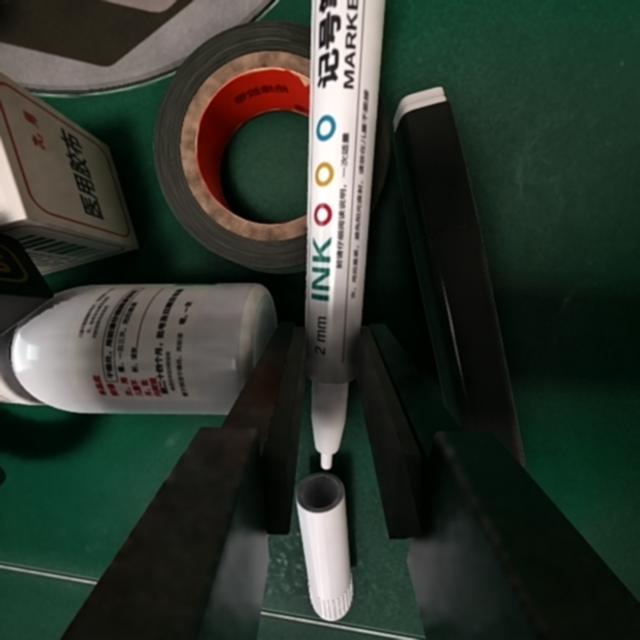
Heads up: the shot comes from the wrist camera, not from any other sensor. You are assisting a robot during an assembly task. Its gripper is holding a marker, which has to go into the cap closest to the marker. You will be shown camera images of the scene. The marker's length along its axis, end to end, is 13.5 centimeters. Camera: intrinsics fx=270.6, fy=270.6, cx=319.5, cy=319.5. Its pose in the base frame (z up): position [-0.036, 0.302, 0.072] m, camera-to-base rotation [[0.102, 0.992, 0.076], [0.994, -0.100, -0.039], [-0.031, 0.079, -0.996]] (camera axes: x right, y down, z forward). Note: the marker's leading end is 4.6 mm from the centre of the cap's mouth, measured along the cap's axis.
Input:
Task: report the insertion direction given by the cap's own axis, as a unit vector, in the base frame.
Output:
[0.99, -0.01, -0.15]

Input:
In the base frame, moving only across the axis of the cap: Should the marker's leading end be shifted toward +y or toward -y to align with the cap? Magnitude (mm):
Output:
2.3 mm -y

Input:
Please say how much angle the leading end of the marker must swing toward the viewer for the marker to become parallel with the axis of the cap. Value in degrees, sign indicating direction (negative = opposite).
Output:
+2.2

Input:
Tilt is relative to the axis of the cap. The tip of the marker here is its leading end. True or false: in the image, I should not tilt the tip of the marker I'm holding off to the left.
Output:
True

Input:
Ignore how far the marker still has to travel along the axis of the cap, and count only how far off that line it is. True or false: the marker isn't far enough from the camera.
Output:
False

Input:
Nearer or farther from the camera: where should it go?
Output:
nearer

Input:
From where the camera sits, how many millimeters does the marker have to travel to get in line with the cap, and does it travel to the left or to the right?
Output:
2.6 mm, to the left

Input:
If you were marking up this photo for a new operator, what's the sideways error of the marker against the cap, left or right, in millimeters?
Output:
Right, 2.6 mm
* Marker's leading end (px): (326, 468)
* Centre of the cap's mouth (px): (320, 490)
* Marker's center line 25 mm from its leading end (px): (329, 395)
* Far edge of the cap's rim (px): (318, 476)
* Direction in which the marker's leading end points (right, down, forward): [-0.03, 0.97, 0.25]
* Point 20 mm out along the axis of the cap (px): (313, 432)
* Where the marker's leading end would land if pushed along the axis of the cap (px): (327, 480)
